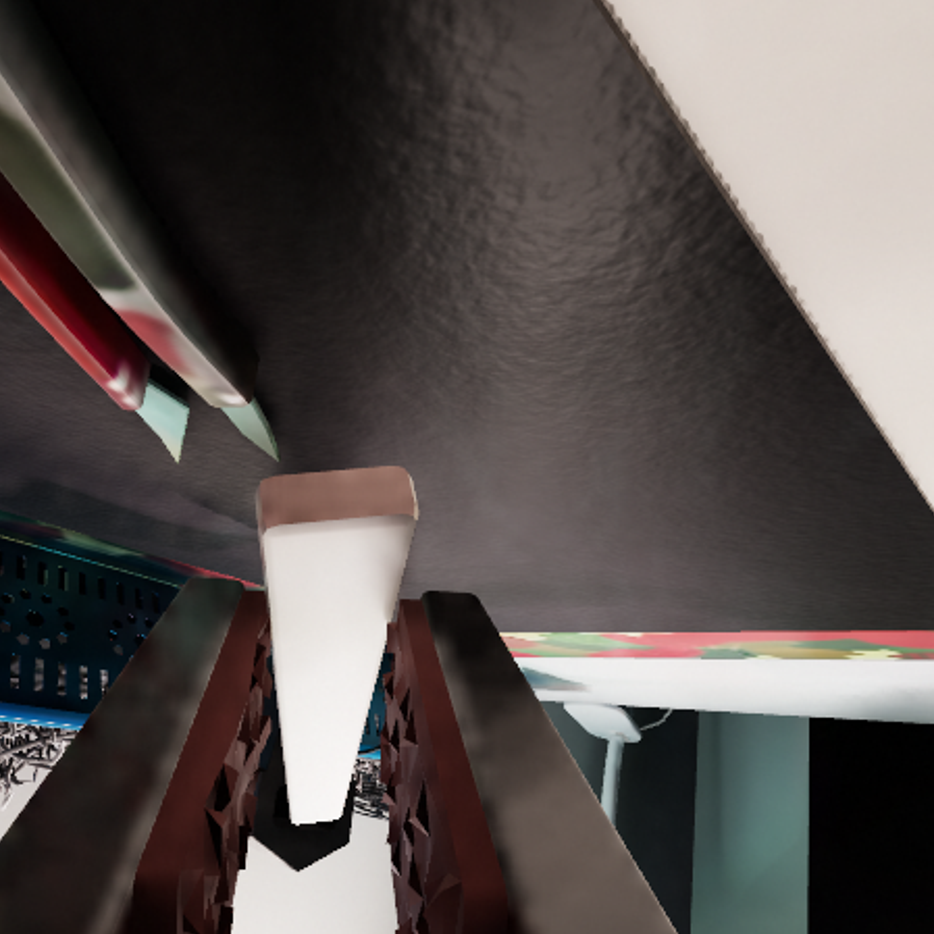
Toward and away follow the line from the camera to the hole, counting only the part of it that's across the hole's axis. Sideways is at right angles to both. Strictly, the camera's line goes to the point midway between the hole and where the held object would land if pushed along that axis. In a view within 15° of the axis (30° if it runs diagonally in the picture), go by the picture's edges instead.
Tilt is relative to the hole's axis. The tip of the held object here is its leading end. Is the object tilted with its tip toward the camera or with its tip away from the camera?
It's tilted 28° with its tip away from the camera.
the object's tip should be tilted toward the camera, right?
yes
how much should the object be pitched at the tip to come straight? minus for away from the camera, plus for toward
+28°
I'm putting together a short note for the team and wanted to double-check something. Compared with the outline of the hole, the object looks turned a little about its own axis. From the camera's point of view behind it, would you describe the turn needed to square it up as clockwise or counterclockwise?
Clockwise
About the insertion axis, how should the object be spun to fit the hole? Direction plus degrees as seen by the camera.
CW 11°
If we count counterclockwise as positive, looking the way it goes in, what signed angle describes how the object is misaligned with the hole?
11°
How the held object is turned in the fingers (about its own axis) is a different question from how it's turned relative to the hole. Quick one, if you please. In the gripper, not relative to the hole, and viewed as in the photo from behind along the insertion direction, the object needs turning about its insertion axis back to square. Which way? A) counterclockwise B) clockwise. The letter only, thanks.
B
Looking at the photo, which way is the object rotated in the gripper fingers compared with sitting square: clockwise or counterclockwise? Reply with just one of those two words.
counterclockwise
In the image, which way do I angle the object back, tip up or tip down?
Tip up
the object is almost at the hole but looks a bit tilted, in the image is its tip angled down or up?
its tip is angled down.
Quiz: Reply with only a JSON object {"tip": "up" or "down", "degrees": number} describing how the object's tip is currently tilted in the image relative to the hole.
{"tip": "down", "degrees": 9}
